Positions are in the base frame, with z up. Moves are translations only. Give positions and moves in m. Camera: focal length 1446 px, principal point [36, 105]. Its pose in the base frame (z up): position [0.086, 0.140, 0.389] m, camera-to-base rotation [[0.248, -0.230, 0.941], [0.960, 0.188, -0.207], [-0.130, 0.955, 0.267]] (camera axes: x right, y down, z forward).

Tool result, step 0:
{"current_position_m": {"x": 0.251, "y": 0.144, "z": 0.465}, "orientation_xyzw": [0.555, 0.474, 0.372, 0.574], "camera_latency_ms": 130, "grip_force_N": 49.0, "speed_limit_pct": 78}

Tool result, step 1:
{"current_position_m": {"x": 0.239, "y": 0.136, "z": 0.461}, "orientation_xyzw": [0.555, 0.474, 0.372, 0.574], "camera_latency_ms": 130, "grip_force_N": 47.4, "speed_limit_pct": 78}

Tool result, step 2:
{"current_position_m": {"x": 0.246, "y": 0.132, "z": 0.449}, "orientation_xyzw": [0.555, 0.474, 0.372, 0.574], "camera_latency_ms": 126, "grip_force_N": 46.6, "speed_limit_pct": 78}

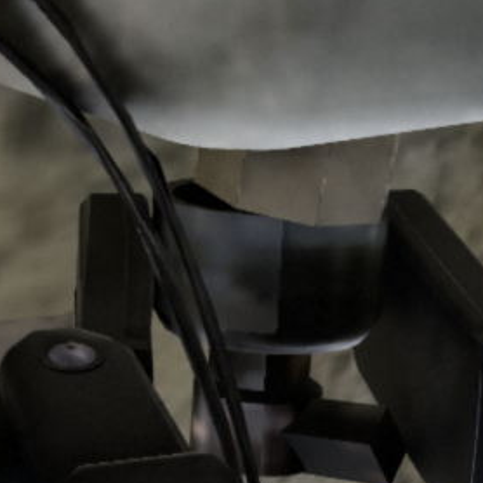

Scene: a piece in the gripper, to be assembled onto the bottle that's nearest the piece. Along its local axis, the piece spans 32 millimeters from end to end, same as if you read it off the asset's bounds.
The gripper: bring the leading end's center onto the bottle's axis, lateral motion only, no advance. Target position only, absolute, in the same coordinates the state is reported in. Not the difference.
{"x": 0.235, "y": 0.135, "z": 0.449}
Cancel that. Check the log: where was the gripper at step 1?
{"x": 0.239, "y": 0.136, "z": 0.461}
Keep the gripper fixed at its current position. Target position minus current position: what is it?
{"x": 0.000, "y": 0.000, "z": 0.000}
